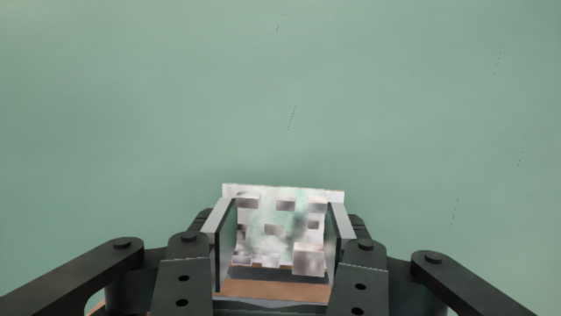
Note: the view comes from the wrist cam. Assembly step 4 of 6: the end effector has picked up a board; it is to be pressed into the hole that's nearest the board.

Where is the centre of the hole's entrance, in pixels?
(279, 275)

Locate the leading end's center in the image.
(279, 268)

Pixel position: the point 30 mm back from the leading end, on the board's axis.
(281, 208)

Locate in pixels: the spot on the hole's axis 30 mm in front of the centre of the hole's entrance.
(280, 211)

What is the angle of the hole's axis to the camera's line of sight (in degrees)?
64 degrees

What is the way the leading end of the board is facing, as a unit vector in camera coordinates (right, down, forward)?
[-0.03, 0.95, 0.32]

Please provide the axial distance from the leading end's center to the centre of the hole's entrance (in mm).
4.3 mm

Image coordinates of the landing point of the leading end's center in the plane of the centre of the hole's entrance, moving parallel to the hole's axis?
(279, 277)

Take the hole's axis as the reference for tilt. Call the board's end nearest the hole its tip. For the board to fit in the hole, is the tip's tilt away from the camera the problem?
Yes

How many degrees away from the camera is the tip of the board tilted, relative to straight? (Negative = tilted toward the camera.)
10°
